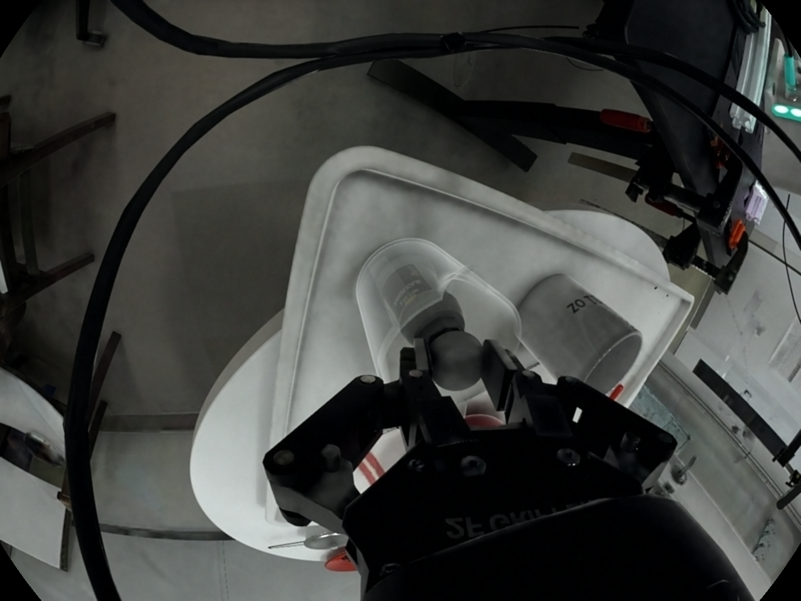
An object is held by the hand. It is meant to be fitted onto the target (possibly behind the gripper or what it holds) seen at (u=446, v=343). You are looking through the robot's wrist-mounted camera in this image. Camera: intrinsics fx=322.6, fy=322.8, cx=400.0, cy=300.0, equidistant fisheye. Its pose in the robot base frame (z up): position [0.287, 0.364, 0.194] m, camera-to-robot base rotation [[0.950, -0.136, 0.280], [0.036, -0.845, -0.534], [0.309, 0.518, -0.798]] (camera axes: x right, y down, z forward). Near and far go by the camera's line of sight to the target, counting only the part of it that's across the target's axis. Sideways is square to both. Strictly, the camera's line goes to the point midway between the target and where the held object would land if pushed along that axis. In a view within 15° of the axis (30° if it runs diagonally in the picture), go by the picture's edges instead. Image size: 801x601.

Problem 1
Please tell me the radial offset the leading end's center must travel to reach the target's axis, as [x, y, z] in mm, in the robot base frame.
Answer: [-0.4, 2.3, 0.0]

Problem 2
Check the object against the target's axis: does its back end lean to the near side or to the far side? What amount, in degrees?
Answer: 24 degrees to the near side

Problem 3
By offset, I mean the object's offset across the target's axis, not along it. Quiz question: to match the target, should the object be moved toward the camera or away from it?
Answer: Toward it

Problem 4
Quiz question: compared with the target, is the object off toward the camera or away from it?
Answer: Away from it

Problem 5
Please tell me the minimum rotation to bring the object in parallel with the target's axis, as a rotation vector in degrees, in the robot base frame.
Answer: [17, 18, 0]

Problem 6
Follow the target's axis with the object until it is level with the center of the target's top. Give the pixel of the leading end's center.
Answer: (446, 346)

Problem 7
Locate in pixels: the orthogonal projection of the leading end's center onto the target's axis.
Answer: (454, 355)

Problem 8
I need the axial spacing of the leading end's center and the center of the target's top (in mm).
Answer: 10.5

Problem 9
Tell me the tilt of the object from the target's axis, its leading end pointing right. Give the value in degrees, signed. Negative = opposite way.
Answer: 6

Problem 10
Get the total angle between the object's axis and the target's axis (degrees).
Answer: 25
